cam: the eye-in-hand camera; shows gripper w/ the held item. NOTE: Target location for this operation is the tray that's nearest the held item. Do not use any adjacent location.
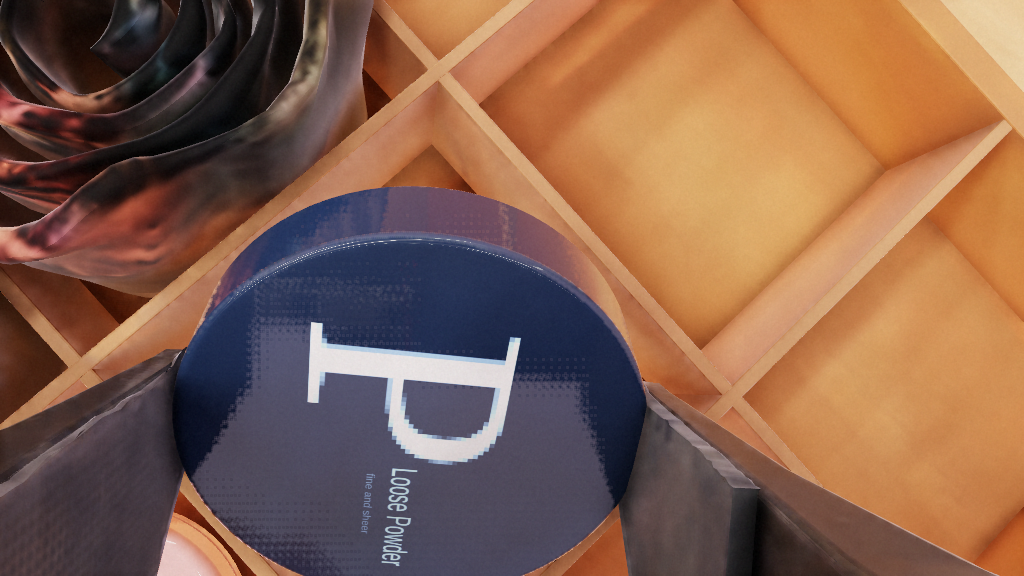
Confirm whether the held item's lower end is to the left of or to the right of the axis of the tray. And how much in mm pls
Left, 0.7 mm
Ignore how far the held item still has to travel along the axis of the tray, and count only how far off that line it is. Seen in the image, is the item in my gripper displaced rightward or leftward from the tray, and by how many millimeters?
Leftward, 0.7 mm
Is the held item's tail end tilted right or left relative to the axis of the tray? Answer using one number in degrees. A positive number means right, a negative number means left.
-2
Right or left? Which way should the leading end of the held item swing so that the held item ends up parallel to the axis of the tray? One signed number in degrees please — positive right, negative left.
-2
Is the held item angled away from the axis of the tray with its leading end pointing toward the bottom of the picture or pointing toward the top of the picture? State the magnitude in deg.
Up, 38°
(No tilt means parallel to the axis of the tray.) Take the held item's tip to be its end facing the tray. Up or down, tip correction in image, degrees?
Down 38°
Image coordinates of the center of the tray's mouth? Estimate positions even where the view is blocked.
(420, 382)
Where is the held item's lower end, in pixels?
(418, 380)
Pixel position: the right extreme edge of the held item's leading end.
(628, 385)
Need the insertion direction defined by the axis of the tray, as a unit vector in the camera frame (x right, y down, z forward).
[-0.12, 0.11, 0.99]
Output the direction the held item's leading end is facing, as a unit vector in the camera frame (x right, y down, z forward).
[-0.05, -0.52, 0.85]
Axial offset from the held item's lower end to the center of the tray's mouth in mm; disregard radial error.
Unclear from nearly end-on: roughly 16 to 33 mm. A side view would settle it.
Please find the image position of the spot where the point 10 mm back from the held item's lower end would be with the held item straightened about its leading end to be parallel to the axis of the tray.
(419, 379)
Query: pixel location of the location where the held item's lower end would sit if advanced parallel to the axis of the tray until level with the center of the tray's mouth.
(416, 381)
